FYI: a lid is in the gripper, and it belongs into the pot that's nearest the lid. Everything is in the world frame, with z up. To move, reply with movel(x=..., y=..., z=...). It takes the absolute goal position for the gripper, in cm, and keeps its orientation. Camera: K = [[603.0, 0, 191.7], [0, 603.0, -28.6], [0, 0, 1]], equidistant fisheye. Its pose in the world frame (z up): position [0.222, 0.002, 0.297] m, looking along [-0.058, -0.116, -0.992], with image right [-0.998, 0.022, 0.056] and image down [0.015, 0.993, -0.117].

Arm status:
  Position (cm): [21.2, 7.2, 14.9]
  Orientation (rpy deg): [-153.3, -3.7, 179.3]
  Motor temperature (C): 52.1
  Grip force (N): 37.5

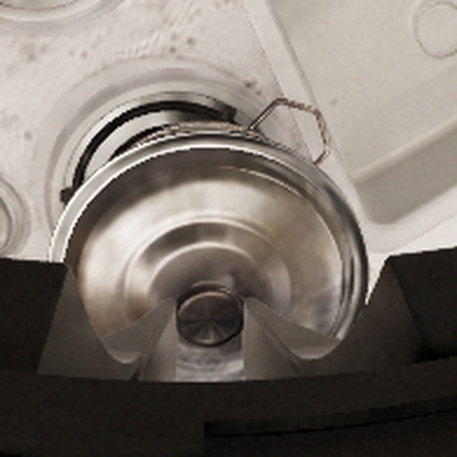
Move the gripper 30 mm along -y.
movel(x=21.2, y=4.2, z=14.9)
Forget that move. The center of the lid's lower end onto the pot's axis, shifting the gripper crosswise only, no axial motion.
movel(x=20.6, y=8.7, z=14.9)
